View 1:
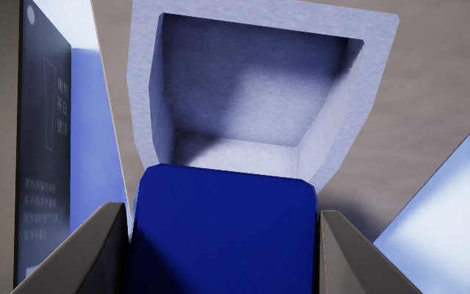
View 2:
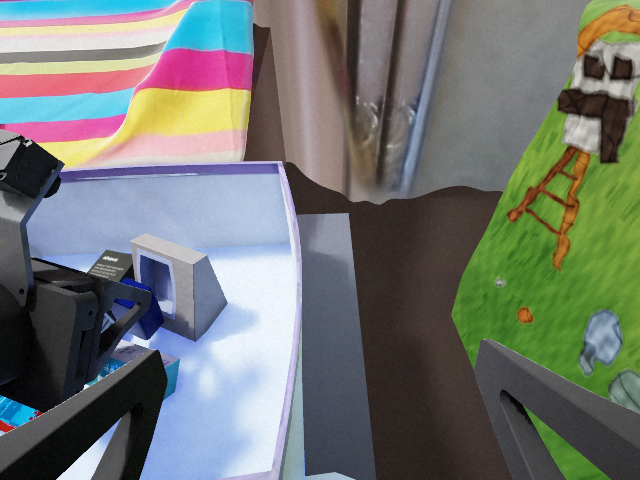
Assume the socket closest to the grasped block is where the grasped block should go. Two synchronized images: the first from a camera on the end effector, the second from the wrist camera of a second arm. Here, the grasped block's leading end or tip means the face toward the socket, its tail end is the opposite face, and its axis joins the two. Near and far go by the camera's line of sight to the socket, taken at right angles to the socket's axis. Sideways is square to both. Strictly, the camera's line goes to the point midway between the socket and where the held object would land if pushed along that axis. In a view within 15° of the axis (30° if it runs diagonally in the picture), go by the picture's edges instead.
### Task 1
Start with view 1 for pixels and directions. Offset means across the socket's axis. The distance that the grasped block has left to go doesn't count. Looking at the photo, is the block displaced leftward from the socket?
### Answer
Yes

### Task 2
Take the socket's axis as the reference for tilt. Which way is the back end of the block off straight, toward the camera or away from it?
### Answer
Away from the camera, by 16°.

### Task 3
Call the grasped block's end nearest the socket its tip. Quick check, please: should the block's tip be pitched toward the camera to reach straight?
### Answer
No

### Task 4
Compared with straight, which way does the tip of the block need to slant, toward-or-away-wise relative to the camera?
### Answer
Away from the camera

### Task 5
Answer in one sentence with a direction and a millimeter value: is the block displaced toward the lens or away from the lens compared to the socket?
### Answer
It is displaced 10.8 mm away from the lens.

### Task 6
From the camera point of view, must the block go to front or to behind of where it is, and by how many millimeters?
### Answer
To front, 10.8 mm
